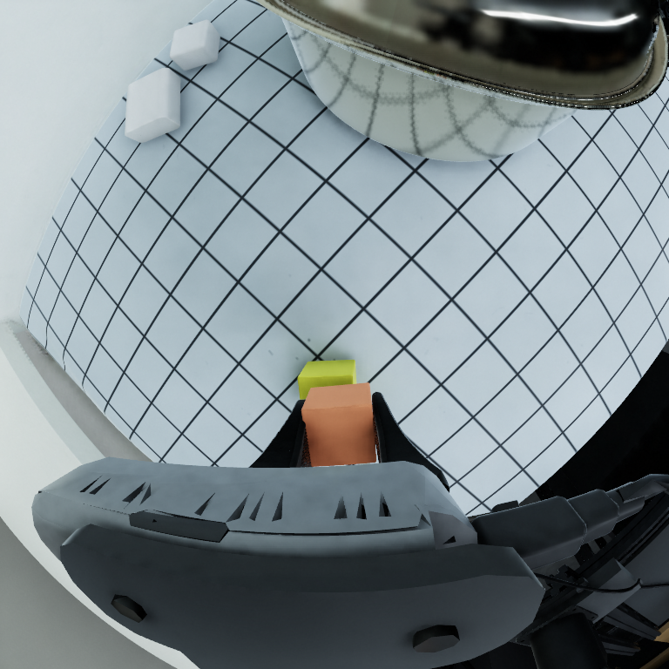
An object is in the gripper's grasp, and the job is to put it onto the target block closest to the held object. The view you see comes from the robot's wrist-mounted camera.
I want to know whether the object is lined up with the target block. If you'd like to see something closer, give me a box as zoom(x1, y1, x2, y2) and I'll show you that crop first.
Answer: zoom(270, 350, 410, 490)
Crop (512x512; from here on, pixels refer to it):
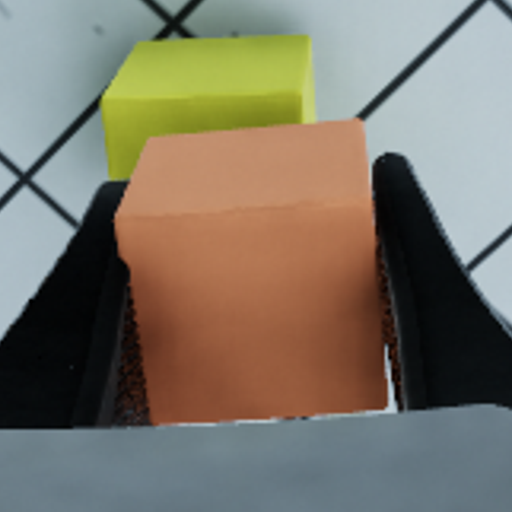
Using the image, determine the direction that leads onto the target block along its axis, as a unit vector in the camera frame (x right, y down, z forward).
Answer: [0.11, -0.21, 0.97]
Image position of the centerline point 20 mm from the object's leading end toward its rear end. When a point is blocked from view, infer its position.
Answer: [259, 277]
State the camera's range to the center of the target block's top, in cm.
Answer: 20.2 cm
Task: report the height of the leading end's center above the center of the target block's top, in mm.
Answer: 9
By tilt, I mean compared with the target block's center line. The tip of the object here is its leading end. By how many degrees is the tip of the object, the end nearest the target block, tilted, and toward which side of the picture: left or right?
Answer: 2° to the left
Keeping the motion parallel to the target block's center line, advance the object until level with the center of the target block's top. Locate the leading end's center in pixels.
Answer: [269, 201]
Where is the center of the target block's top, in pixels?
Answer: [207, 190]
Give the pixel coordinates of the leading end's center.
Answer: [265, 223]
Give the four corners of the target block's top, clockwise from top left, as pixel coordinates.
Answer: [97, 97], [302, 90], [314, 278], [119, 281]
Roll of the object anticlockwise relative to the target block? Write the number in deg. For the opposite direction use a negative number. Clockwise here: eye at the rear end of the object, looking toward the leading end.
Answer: 3
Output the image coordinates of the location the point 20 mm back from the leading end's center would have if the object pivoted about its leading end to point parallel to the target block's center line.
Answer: [254, 281]
